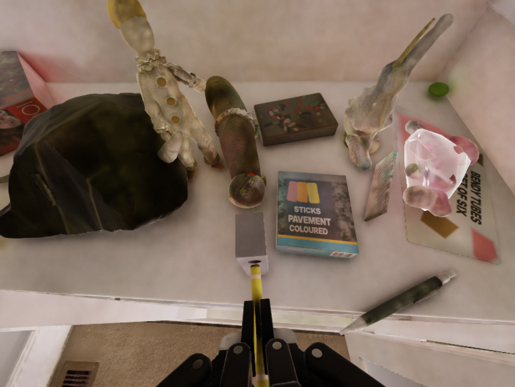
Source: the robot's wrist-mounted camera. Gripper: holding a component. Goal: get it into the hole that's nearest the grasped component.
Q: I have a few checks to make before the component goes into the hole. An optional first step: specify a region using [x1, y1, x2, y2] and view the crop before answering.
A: [210, 230, 310, 330]
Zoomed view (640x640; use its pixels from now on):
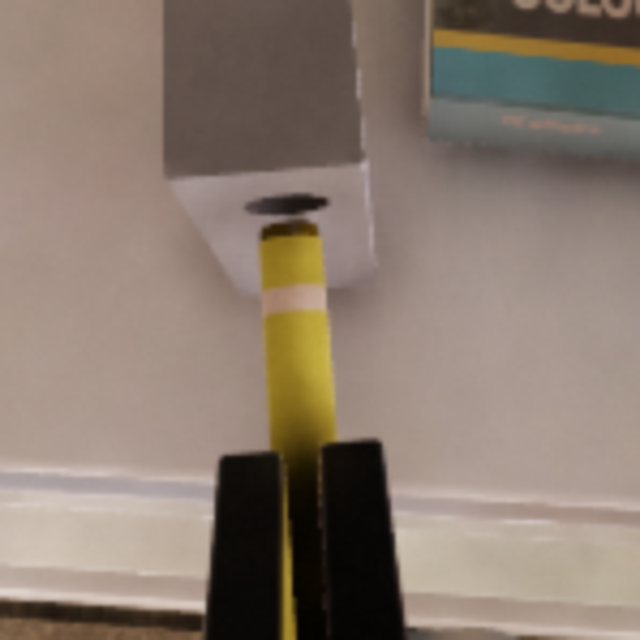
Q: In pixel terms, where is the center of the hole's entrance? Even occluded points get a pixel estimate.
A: [286, 205]
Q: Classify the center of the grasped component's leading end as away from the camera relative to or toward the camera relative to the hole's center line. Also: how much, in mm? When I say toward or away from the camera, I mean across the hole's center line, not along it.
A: Can't tell exactly from this view: probably between 7.0 mm toward and 4.0 mm away. A closer look or another angle would help.
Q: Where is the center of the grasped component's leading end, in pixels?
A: [288, 226]
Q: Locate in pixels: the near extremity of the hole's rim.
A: [286, 194]
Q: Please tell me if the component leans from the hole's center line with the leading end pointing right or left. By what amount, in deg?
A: left, 0.8°
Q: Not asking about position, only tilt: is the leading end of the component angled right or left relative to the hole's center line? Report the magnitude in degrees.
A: left, 0.8°
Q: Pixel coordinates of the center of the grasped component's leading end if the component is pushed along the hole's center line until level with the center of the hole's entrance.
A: [287, 201]
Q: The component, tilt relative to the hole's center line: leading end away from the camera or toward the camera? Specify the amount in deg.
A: toward, 0.1°
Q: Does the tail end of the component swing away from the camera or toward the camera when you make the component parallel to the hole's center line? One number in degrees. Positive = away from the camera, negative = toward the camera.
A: -0.1
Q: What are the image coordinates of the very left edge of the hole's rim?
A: [242, 208]
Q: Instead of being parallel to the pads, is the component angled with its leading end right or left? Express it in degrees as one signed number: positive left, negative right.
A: 0.6
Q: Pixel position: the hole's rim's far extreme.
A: [287, 215]
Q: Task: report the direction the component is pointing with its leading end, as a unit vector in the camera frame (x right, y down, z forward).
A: [-0.08, -0.85, 0.52]
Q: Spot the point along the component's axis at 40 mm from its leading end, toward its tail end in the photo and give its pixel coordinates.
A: [314, 604]
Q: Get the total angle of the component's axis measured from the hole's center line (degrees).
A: 0.8°
